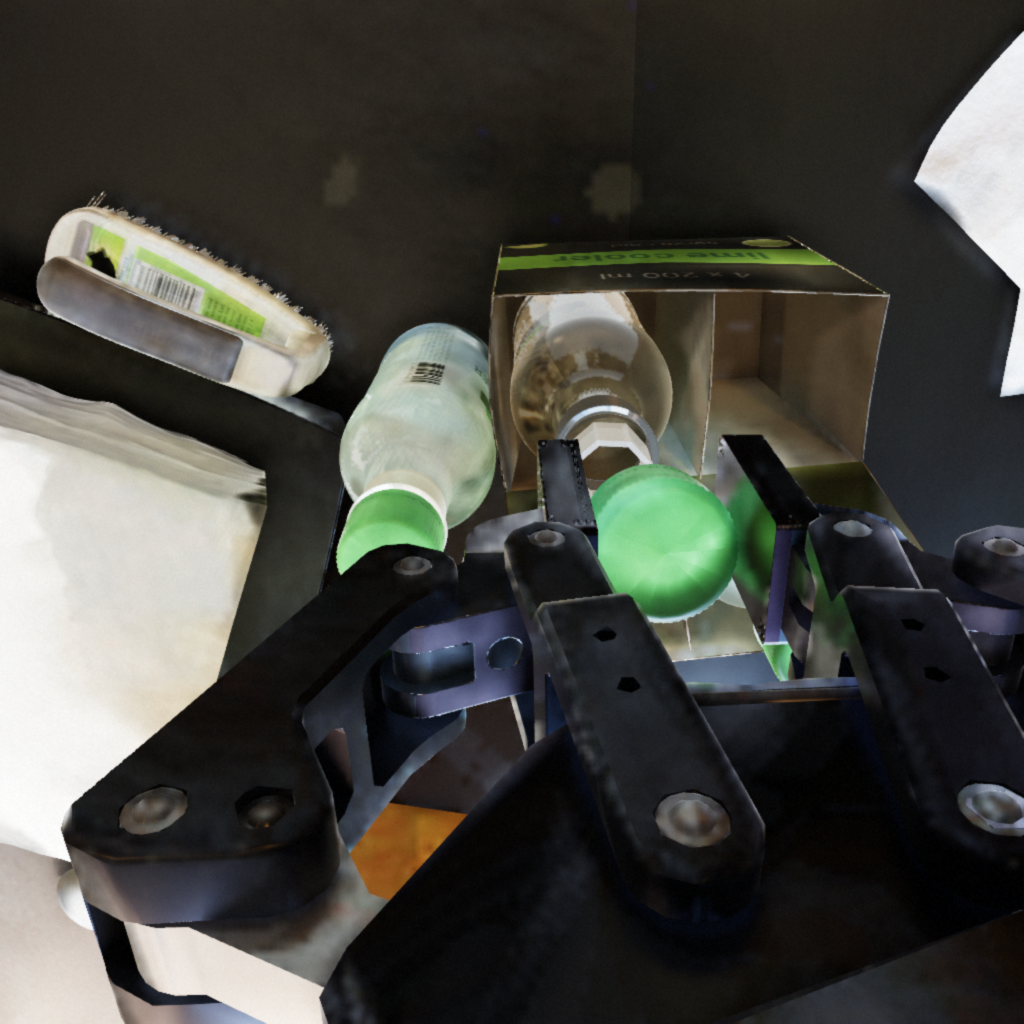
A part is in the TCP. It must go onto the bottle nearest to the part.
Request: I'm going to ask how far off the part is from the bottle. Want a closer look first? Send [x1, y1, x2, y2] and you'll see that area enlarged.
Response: [480, 320, 780, 620]
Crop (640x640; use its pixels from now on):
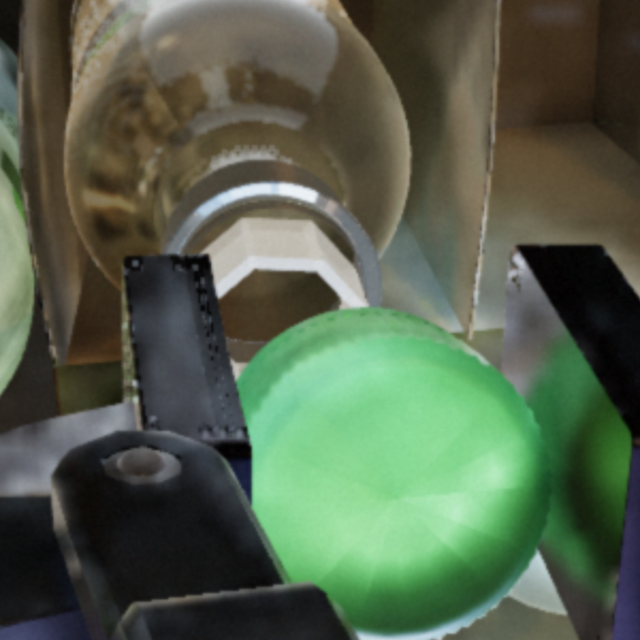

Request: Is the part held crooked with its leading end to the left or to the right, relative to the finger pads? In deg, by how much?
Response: 0 degrees

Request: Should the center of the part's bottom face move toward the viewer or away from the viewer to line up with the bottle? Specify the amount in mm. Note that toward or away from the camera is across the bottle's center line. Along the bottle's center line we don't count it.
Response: 6.4 mm away

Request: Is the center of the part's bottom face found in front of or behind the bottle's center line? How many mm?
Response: 6.4 mm in front

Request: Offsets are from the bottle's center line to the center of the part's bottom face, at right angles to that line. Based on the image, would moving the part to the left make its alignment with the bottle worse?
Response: No

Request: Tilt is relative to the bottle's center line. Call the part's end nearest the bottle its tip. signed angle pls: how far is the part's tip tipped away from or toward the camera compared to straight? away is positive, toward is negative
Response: +12°

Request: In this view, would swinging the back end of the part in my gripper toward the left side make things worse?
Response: No

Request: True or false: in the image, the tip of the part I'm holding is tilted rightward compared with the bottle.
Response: False

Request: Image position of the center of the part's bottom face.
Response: (361, 453)

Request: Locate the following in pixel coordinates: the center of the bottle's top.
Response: (279, 341)

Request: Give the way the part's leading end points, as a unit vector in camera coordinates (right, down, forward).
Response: [-0.02, -0.19, 0.98]

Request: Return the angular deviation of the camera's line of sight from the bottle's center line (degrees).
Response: 22

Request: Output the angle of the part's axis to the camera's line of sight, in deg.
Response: 15

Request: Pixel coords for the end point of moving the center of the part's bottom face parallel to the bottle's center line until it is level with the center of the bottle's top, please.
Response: (307, 276)

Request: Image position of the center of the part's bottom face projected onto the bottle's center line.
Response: (325, 529)

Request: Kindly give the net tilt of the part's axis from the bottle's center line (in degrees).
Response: 13
